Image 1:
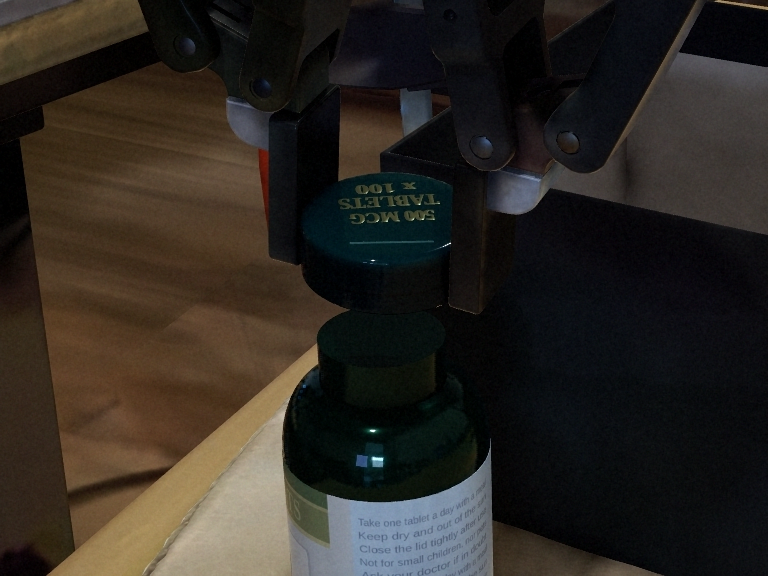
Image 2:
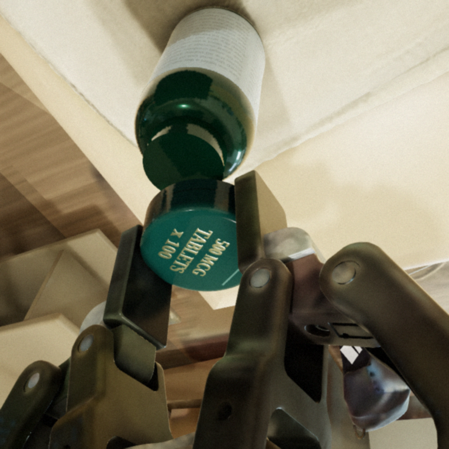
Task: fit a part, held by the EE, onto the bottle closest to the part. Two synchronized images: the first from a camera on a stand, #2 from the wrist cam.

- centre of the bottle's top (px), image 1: (381,335)
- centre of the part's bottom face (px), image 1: (389,267)
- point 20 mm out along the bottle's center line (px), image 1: (377,259)
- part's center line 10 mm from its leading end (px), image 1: (389,229)
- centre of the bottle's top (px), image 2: (183,168)
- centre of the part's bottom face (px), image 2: (205,223)
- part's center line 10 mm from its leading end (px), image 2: (203,246)
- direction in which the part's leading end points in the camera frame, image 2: [0.03, -0.71, 0.71]
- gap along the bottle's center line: 24.2 mm
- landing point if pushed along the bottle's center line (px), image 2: (214,179)
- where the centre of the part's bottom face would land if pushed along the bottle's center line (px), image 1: (393,360)
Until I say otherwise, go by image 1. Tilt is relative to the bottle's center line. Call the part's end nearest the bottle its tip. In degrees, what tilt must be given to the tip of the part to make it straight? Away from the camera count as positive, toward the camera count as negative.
-5°
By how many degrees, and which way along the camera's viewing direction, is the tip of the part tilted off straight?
5° away from the camera
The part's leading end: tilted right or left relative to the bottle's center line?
left
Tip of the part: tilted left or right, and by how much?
Left by 2°
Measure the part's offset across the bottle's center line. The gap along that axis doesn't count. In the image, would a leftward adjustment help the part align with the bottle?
Yes
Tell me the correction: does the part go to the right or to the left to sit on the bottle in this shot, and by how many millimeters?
To the left, 2.7 millimeters
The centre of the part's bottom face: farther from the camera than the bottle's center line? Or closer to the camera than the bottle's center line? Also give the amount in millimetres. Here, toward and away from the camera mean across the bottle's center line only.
closer, 12.2 mm
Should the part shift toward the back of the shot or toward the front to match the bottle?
Toward the back
